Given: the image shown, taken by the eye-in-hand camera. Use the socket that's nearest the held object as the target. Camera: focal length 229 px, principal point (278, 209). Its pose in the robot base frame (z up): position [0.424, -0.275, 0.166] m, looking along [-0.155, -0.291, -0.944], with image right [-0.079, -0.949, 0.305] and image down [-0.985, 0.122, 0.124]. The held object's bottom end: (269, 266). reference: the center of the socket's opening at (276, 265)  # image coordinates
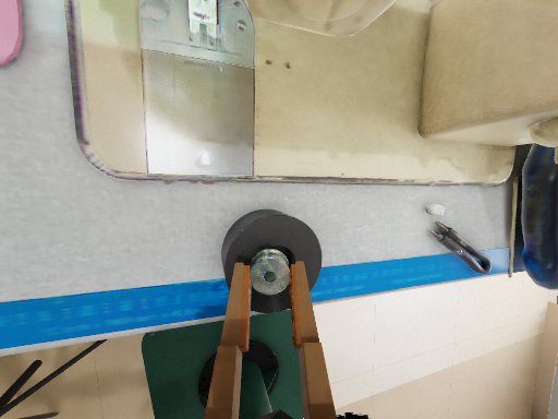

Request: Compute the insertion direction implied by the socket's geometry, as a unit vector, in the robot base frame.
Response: [0.00, 0.00, -1.00]
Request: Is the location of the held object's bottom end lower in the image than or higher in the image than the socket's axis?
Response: Higher
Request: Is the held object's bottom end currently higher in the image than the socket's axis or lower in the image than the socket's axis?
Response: Higher
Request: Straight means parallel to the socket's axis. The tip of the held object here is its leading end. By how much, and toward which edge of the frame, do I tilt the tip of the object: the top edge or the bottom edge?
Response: 7° toward the bottom edge
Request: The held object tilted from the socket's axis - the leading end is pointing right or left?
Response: Right
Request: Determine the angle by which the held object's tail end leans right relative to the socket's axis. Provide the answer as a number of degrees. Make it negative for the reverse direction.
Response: -16
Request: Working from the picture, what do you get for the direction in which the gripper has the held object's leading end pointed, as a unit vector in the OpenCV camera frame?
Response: [-0.04, -0.25, 0.97]
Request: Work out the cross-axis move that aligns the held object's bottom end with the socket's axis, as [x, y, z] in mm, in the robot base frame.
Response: [-7.9, -8.8, 0.0]
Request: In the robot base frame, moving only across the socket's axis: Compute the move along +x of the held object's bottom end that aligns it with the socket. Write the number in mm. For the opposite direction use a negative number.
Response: -7.9
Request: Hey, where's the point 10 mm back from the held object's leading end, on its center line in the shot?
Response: (269, 276)
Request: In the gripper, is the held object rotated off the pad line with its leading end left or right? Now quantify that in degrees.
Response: 0 deg
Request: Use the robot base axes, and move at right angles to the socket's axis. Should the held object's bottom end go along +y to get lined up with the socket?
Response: No
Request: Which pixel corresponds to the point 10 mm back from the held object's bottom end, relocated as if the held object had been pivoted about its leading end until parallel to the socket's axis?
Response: (275, 273)
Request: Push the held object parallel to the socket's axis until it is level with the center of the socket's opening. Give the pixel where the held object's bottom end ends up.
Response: (262, 255)
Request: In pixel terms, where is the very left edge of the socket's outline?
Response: (257, 267)
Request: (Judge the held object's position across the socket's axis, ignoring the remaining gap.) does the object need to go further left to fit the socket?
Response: no
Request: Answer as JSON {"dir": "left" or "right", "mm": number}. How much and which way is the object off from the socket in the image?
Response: {"dir": "left", "mm": 9.5}
